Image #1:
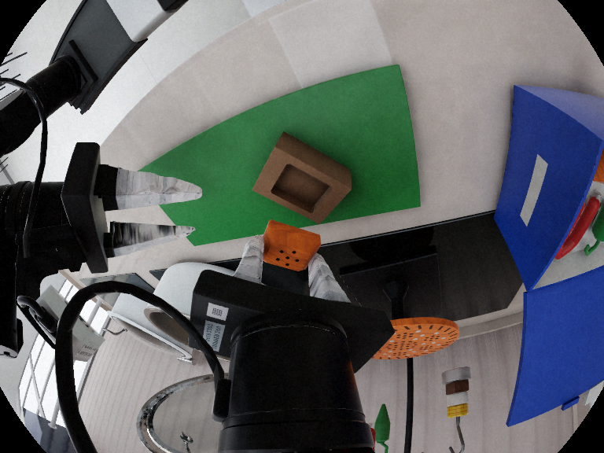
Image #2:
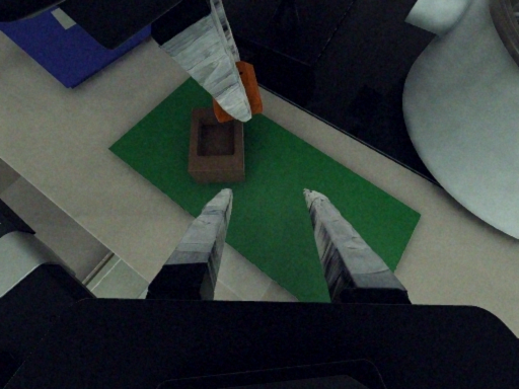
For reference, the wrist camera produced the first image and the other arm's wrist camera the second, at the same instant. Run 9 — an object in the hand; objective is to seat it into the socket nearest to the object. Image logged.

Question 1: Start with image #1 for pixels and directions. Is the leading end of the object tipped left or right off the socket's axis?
left
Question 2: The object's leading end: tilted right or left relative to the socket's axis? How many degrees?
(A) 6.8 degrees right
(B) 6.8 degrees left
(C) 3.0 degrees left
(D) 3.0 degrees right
B
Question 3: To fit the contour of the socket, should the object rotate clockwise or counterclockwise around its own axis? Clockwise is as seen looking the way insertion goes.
clockwise
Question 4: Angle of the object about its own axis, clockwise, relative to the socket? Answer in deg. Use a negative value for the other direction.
-7.3
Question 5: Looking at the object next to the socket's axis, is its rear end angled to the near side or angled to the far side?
near side
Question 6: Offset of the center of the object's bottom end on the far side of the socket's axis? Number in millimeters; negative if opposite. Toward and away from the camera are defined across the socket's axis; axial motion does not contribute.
26.4
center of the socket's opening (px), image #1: (300, 190)
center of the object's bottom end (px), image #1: (288, 241)
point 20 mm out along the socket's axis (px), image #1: (297, 204)
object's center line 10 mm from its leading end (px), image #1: (288, 249)
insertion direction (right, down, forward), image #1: [0.15, -0.70, 0.70]
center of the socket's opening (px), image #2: (216, 135)
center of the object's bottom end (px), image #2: (237, 99)
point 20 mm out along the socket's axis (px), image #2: (211, 122)
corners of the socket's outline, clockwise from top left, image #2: (198, 117), (234, 116), (234, 155), (196, 156)
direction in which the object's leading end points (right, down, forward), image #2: [0.14, 0.35, 0.93]
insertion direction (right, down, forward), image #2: [-0.03, 0.29, 0.96]
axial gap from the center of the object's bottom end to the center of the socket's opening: 37.5 mm
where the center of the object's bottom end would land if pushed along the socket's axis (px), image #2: (240, 128)
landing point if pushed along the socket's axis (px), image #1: (295, 211)
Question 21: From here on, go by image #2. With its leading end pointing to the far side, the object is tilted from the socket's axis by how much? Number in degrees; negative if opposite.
-5.8
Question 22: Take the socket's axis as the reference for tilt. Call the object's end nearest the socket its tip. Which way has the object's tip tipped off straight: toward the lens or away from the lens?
Toward the lens, by 5.8°.
